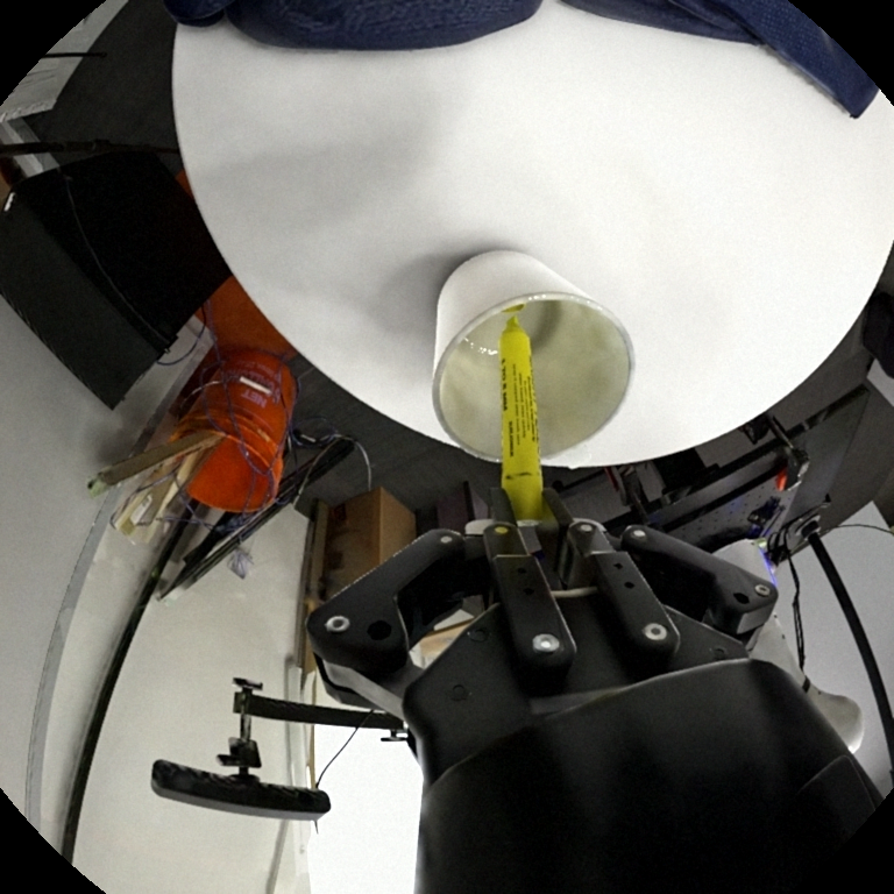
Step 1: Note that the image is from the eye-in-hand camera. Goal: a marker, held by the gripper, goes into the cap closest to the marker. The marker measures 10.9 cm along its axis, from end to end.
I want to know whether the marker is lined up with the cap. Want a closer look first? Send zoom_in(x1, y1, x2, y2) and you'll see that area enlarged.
zoom_in(440, 270, 560, 390)
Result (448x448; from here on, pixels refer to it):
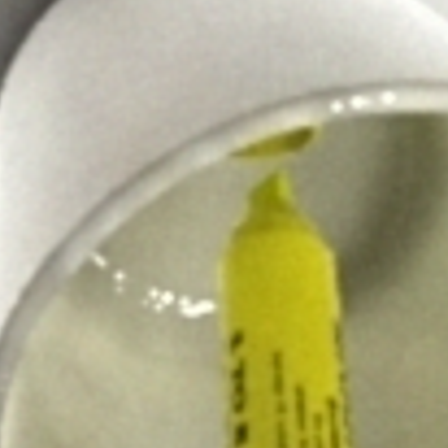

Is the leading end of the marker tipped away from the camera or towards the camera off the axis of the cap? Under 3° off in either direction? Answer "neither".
Away

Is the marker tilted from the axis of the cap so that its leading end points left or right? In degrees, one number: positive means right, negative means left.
4

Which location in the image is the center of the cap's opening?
[265, 136]

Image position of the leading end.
[271, 172]

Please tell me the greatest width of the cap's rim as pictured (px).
101

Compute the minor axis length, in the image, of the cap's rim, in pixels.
42

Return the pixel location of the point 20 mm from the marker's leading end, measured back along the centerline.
[281, 286]

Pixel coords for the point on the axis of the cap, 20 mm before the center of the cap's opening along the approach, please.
[287, 263]

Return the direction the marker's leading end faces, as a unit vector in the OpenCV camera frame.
[0.02, -0.95, 0.32]

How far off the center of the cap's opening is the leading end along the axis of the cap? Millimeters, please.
4.9 mm

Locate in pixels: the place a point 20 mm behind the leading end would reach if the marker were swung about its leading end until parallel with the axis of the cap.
[293, 301]

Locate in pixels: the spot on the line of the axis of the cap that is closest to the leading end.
[271, 166]

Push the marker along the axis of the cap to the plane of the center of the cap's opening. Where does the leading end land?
[265, 143]

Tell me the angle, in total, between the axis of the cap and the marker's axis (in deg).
15
